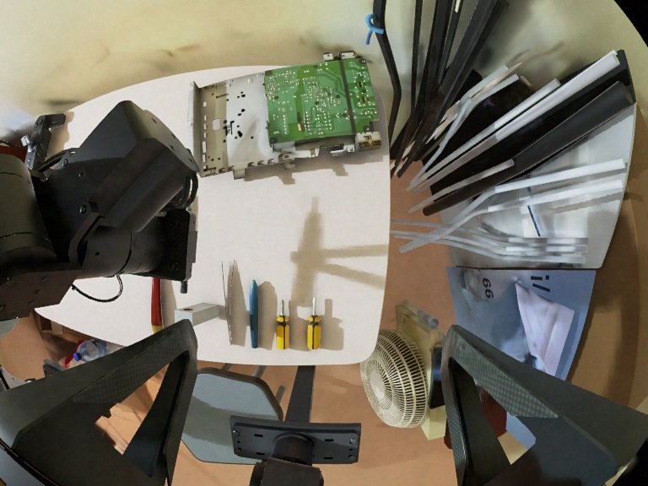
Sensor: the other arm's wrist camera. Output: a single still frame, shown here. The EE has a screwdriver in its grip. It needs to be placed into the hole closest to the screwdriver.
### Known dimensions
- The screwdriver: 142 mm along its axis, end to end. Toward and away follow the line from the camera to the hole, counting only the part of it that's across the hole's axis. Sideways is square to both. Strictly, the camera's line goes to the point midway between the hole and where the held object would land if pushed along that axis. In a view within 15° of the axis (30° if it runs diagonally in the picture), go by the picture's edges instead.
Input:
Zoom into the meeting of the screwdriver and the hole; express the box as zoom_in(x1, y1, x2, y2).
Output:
zoom_in(130, 240, 230, 340)
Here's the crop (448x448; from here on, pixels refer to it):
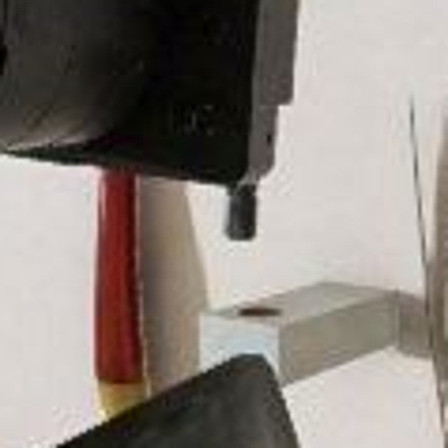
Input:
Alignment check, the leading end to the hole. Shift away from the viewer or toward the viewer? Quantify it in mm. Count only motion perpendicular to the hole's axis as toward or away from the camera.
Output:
Can't tell exactly from this view: probably between 3.0 mm toward and 19.0 mm away. A closer look or another angle would help.
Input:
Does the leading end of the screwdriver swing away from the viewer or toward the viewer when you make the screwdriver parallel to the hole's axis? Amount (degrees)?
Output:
toward, 3°
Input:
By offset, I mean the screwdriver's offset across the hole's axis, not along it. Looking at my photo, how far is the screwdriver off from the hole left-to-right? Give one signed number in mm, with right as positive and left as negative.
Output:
-5.8 mm
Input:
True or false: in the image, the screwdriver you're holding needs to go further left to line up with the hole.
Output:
False
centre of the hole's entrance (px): [261, 312]
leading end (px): [240, 238]
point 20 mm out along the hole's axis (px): [259, 245]
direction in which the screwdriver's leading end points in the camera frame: [-0.08, 1.00, 0.00]
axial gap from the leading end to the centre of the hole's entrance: 23.0 mm
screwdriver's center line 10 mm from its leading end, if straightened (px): [239, 204]
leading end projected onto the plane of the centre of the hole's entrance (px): [242, 316]
